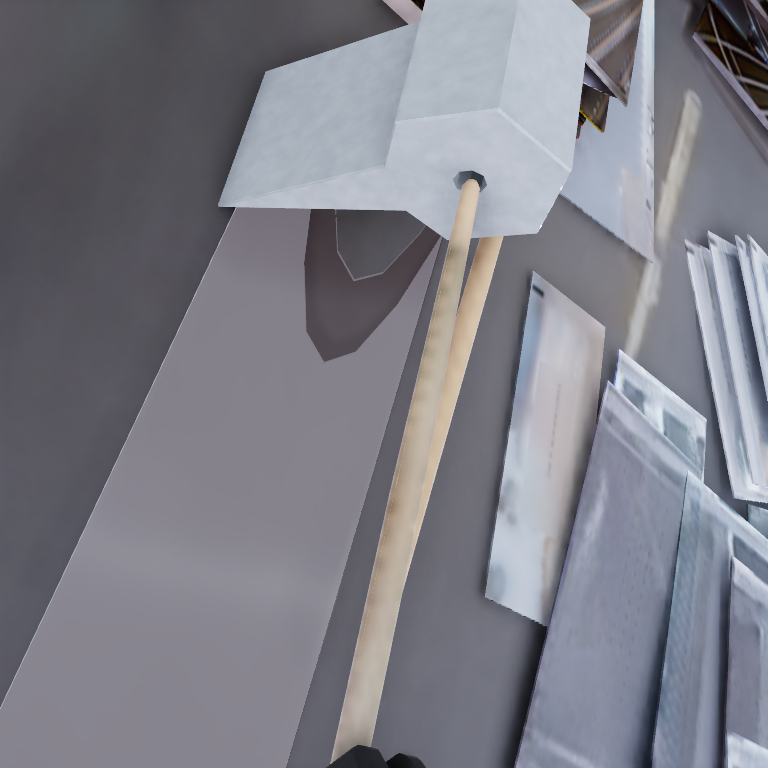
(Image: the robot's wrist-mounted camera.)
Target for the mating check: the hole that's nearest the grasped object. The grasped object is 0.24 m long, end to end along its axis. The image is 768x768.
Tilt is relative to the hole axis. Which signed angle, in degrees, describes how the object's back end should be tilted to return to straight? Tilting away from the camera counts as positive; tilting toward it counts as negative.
-8°

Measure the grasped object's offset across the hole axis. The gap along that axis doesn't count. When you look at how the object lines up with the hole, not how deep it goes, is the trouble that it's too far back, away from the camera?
No
